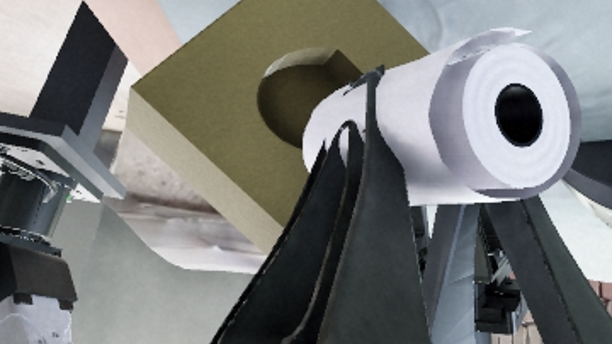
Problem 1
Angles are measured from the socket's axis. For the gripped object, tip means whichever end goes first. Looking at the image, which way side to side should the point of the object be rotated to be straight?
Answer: Right

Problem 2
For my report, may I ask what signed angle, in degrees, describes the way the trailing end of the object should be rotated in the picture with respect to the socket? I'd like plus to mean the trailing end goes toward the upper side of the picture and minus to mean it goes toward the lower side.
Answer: +9°

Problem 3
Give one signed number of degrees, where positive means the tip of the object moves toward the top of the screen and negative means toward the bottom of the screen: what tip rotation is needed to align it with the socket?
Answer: -9

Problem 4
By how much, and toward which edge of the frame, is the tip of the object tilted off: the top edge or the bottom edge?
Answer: 9° toward the top edge

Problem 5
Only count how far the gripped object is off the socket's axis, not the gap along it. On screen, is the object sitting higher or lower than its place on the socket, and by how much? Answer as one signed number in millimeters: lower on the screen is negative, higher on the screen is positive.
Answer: -21.6 mm

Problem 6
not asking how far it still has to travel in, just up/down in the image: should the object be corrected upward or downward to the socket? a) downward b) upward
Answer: b

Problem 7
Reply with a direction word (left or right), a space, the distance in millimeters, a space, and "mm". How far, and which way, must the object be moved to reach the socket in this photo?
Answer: left 5.5 mm

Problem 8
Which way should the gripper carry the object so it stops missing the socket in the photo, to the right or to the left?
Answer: It should carry it to the left.

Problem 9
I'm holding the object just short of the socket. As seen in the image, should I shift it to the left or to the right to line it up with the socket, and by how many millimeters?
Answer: To the left, 5.5 mm
